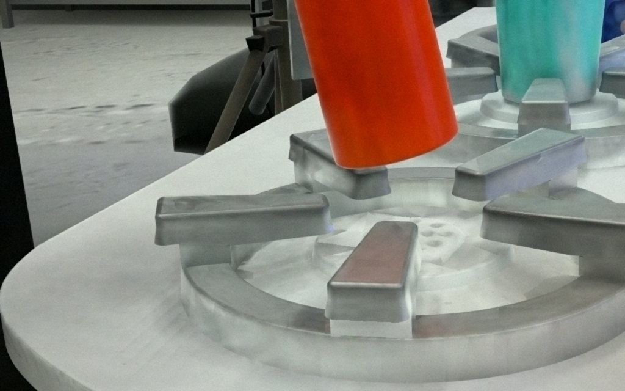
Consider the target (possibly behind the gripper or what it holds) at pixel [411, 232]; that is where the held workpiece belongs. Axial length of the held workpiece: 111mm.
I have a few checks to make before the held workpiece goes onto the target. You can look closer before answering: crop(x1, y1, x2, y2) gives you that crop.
crop(230, 0, 620, 390)
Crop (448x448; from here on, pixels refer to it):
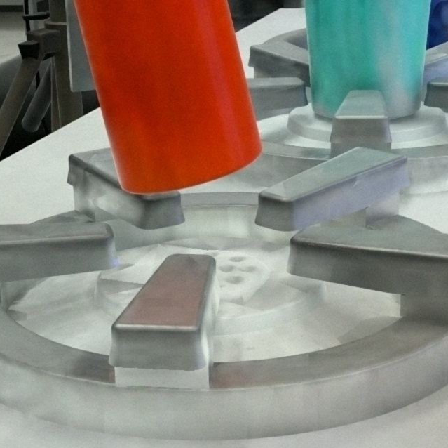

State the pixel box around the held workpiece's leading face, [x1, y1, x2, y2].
[121, 146, 263, 196]

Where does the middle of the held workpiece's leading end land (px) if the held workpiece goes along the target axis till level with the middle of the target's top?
(195, 262)

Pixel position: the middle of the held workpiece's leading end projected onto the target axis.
(205, 174)

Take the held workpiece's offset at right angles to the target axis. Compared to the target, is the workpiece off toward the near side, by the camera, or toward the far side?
Toward the far side, 3.7 mm.

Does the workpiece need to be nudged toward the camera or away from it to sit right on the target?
Toward it

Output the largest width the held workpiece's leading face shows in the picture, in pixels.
147 px

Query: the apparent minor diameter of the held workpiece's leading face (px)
33 px

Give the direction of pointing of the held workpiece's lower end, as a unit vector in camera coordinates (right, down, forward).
[0.27, 0.93, 0.24]

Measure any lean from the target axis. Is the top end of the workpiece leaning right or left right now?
Left

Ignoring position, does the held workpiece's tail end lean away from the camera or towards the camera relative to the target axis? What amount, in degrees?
Away, 3°

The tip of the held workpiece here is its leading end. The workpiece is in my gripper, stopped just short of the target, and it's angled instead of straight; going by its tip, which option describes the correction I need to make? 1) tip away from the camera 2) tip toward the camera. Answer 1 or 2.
1

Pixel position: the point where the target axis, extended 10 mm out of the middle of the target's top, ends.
(206, 228)

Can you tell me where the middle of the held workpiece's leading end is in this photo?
(191, 170)

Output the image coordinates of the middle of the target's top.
(208, 266)

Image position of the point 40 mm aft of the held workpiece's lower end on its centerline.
(149, 10)
